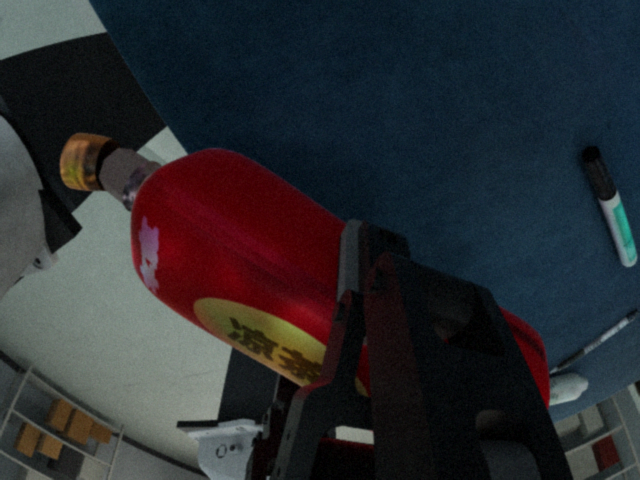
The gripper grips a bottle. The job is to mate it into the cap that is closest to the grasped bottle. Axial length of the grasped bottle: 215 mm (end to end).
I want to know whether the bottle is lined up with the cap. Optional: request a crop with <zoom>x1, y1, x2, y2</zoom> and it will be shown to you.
<zoom>40, 80, 250, 290</zoom>
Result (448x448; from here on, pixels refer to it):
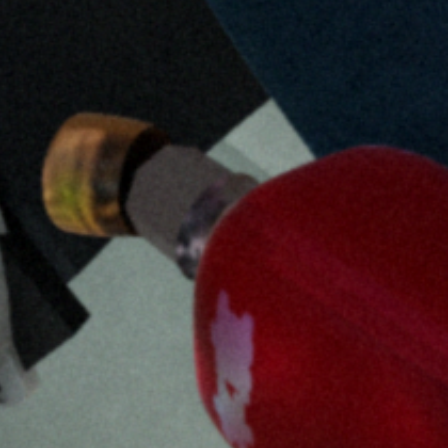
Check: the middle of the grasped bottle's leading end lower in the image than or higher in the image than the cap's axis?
lower
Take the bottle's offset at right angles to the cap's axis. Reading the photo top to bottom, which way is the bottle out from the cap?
Toward the bottom
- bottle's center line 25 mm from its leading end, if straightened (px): (254, 203)
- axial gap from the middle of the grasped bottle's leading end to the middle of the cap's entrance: 6.3 mm
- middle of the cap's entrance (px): (147, 181)
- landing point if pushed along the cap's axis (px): (145, 187)
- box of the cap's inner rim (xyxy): [119, 128, 173, 234]
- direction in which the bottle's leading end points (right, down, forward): [-0.85, -0.51, 0.13]
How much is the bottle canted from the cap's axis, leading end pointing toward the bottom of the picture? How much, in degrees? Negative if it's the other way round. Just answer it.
-18.3
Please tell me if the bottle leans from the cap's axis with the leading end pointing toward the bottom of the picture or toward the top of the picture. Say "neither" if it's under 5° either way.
up
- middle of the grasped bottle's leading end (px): (165, 190)
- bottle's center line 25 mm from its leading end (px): (228, 235)
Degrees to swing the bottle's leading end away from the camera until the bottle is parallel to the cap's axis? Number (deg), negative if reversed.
-16.9
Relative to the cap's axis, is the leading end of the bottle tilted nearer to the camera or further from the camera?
further
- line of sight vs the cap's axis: 58.3°
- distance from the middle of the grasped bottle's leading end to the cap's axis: 1.6 mm
